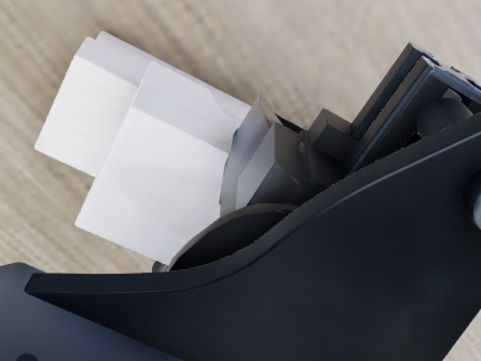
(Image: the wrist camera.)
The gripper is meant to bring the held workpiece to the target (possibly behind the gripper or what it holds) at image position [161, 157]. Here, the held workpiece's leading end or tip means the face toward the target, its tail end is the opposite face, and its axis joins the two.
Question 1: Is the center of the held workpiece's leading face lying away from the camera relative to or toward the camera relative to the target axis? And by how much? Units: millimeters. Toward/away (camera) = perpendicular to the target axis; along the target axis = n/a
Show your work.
Leading end at (241, 169), target at (161, 157)
Gap along the axis ≈ 7.5 mm
Pushed straight on, it lands at (240, 154)
Its miss has a component of 11.2 px toward the camera
Scale that way ≈ 3.38 px/mm
Offset = 11.2 / 3.38 = 3.3 mm
Answer: toward, 3.3 mm
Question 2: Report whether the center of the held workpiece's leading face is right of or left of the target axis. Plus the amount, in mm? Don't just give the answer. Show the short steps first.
Leading end at (241, 169), target at (161, 157)
Gap along the axis ≈ 7.5 mm
Pushed straight on, it lands at (240, 154)
Its miss has a component of 78.0 px right
Scale that way ≈ 3.88 px/mm
Offset = 78.0 / 3.88 = 20.1 mm
Answer: right, 20.1 mm
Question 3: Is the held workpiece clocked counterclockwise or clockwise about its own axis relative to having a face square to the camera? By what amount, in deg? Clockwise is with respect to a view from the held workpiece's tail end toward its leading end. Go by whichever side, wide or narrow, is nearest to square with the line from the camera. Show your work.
Across its leading end, its midline runs from (125, 113) to (345, 219)
Square to the camera, that would run from (116, 172) to (366, 165)
So it's rolled about 30° clockwise
Answer: clockwise, 30 deg
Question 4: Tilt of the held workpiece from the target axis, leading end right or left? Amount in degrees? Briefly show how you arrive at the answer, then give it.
Leading end at (241, 169)
10 mm back along its center line: (241, 188)
If it were straight, that would be at (241, 191)
The difference has a component of 0.3 px left
At about 4.31 px/mm, that's 0.3 / 4.31 = 0.1 mm
Its tail end leans asin(0.1 / 10) = 1° that way, so its leading end points right
Answer: right, 1 deg
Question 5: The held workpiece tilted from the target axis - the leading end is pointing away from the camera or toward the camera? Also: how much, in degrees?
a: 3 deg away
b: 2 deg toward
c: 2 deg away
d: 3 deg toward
a
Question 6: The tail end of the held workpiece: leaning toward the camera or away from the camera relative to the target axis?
toward
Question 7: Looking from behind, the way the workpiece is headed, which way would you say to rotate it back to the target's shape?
Clockwise.
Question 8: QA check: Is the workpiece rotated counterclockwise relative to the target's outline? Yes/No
Yes
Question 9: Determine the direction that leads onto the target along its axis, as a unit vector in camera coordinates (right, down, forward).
[0.01, -0.55, 0.84]
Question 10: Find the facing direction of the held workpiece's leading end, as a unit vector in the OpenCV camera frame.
[0.01, -0.50, 0.87]
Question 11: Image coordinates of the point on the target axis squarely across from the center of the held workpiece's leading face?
(158, 172)
